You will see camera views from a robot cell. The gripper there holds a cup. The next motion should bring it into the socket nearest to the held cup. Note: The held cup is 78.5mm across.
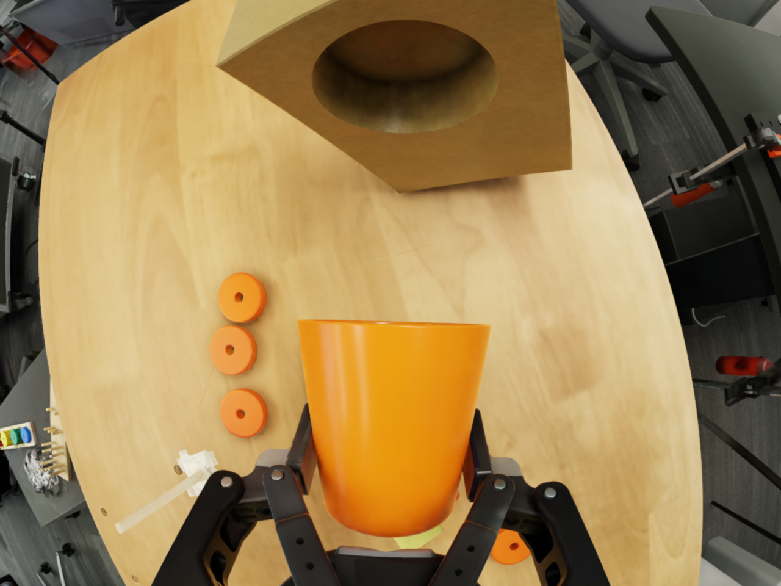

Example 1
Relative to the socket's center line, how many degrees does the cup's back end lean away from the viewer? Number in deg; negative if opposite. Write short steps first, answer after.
If it were straight, the cup would be seen about 88° from end-on
It's seen about 91° from end-on
Its back end leans 91 - 88 = 3° away from the viewer, so its leading end points toward the viewer
Answer: +3

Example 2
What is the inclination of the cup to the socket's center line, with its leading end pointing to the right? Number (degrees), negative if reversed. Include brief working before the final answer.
Leading end at [394, 322]
50 mm back along its center line: [390, 439]
If it were straight, that would be at [393, 441]
The difference has a component of 3.1 px to the left
At about 2.39 px/mm, that's 3.1 / 2.39 = 1.3 mm
Its back end leans asin(1.3 / 50) = 1° that way, so its leading end points to the right
Answer: +1

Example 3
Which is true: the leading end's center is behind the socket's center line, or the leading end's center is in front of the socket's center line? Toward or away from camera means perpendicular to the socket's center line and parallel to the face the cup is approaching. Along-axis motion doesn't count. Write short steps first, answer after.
Leading end at [394, 322], socket at [405, 87]
Gap along the axis ≈ 99.0 mm
Pushed straight in, it lands at [394, 112]
Its miss has a component of 25.2 px away from the viewer
Scale that way ≈ 1.25 px/mm
Offset = 25.2 / 1.25 = 20.2 mm
Answer: behind
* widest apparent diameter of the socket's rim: 187 px
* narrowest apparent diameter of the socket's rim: 113 px
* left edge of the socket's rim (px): [313, 91]
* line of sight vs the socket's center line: 51 degrees
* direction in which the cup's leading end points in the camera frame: [0.03, -1.00, 0.07]
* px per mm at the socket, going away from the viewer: 1.4
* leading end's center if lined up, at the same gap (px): [407, 320]
